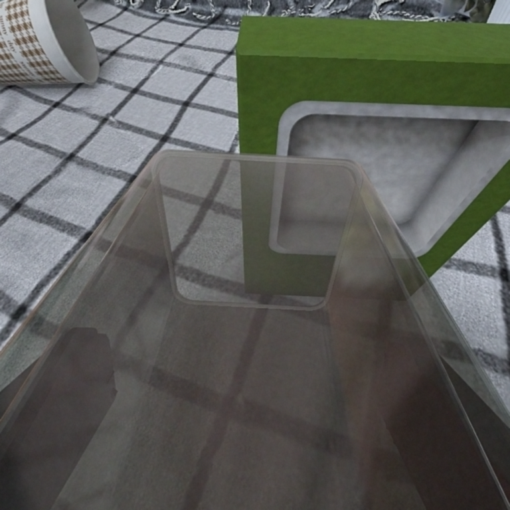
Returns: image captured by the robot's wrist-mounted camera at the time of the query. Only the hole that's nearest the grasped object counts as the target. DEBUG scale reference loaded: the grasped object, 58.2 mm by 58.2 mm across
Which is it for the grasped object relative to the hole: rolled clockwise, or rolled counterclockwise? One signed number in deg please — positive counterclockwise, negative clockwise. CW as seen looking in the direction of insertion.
-1

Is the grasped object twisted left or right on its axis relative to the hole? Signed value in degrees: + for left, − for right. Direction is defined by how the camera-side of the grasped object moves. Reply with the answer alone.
-1

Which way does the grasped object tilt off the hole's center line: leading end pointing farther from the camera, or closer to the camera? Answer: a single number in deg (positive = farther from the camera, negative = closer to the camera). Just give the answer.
18

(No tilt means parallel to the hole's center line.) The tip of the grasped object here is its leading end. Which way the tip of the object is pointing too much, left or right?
It points too much to the left.

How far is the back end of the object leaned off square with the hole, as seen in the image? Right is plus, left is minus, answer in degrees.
5°

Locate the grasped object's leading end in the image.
(253, 244)

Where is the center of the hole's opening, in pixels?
(370, 201)

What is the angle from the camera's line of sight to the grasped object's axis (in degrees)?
35°

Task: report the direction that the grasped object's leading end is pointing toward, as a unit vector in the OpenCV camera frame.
[0.03, -0.60, 0.80]

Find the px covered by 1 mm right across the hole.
3.2

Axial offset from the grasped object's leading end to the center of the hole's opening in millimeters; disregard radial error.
15.9 mm

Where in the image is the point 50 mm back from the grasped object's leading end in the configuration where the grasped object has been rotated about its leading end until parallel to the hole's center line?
(242, 423)

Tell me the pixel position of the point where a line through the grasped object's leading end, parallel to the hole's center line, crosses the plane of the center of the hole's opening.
(255, 208)

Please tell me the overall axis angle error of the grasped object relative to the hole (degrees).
18°
